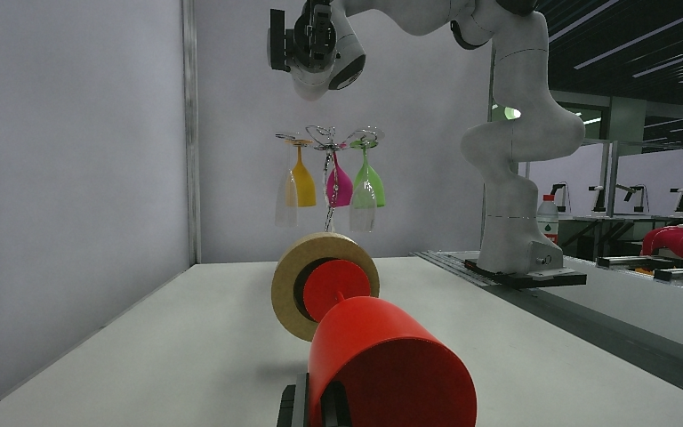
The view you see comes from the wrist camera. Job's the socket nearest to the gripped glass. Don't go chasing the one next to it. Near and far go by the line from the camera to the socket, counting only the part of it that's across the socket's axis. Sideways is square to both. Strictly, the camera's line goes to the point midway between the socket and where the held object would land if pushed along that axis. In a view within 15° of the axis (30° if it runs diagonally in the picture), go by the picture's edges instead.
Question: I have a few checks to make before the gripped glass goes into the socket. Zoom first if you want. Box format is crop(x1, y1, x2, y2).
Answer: crop(210, 177, 460, 427)
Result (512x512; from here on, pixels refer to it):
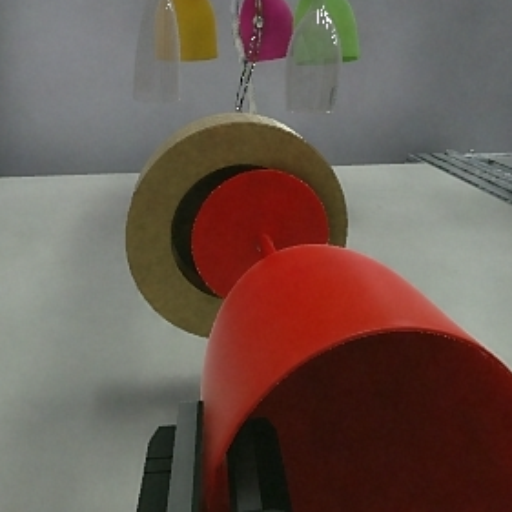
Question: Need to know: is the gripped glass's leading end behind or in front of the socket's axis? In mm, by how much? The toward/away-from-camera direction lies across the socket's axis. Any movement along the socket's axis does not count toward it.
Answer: 5.5 mm behind
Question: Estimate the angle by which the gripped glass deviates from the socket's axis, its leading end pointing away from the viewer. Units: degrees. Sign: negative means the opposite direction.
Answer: 1
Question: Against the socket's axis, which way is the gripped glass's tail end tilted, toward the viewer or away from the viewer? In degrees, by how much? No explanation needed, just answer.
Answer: 1° toward
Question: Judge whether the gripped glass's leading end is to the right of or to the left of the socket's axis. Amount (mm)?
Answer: 9.4 mm right
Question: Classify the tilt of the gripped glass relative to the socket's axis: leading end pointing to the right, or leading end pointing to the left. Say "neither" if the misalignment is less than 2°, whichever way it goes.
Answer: neither
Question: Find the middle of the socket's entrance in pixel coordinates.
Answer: (241, 232)
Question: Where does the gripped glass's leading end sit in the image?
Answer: (261, 237)
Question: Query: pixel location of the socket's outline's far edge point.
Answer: (264, 293)
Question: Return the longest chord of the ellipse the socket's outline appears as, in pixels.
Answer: 142
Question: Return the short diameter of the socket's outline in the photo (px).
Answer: 131
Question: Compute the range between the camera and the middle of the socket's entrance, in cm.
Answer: 29.4 cm
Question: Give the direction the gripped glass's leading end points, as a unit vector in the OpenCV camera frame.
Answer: [-0.19, -0.05, 0.98]
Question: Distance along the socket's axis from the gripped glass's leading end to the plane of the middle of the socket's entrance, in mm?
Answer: Hard to tell from this far: probably 0 to 15 mm. A closer look would settle it.
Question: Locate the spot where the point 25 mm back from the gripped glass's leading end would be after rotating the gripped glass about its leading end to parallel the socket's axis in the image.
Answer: (269, 256)
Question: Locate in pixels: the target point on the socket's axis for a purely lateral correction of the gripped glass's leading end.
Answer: (241, 235)
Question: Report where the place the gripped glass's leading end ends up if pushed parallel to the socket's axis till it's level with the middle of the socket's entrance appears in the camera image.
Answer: (260, 235)
